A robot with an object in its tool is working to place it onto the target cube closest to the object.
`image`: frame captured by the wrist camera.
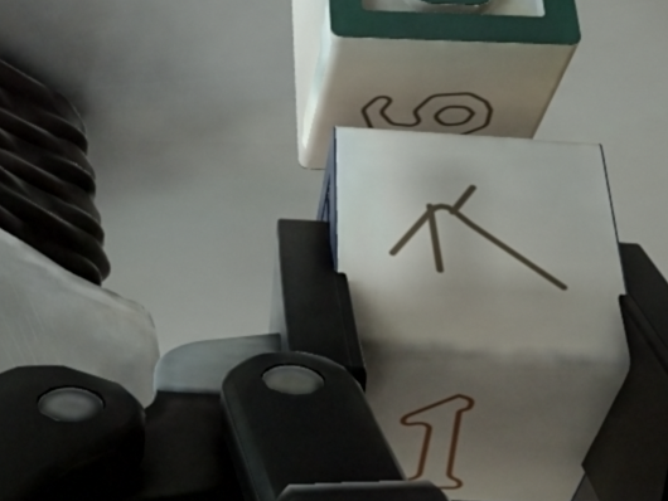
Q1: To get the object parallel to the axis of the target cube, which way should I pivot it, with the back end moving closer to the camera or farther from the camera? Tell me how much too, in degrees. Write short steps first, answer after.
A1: If it were straight, the object would be seen about 62° from end-on
It's seen about 51° from end-on
Its back end leans 62 - 51 = 11° closer to the camera, so its leading end points farther from the camera
=> 11° farther
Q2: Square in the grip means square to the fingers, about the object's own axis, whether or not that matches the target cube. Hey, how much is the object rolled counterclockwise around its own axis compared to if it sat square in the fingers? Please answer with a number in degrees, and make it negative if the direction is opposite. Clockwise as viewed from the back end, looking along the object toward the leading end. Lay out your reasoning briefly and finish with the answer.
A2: Across its leading end, its midline runs from [318, 205] to [569, 221]
Square in the fingers, that would run from [318, 206] to [569, 221]
So it's rolled about 0°
=> 0
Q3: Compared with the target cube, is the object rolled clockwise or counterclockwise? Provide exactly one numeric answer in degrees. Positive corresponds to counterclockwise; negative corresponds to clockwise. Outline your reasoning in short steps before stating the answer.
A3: Across its leading end, its midline runs from [318, 205] to [569, 221]
Matched to the target cube, that would run from [318, 205] to [569, 222]
So it's rolled about 1° counterclockwise
=> 1
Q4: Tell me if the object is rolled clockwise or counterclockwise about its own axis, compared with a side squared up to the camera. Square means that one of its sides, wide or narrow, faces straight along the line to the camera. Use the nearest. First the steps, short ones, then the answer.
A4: Across its leading end, its midline runs from [318, 205] to [569, 221]
Square to the camera, that would run from [318, 224] to [573, 202]
So it's rolled about 14° clockwise
=> Clockwise
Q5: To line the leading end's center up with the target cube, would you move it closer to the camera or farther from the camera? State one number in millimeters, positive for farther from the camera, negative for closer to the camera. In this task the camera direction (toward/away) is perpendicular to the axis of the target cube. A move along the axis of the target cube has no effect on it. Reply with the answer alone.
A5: -1.6
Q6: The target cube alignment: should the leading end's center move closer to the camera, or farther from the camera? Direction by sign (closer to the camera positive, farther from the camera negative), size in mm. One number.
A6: 1.6
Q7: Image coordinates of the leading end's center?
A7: [443, 213]
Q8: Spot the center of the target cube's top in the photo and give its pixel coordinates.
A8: [431, 112]
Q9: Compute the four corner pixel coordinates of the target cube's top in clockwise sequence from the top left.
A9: [330, 37], [584, 46], [519, 176], [298, 169]
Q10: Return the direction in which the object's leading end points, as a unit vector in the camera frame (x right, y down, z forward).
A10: [0.04, -0.74, 0.67]
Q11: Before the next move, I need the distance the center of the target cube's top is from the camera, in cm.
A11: 18.2 cm
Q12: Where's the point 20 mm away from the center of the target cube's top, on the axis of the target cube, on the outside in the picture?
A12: [446, 255]
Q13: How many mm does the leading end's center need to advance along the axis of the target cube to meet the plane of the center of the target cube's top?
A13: 13.6 mm
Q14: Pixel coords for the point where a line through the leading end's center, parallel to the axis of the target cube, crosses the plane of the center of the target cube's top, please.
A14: [434, 118]
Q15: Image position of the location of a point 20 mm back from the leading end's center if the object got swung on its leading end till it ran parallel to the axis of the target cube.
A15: [459, 369]
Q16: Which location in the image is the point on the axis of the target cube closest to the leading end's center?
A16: [441, 207]
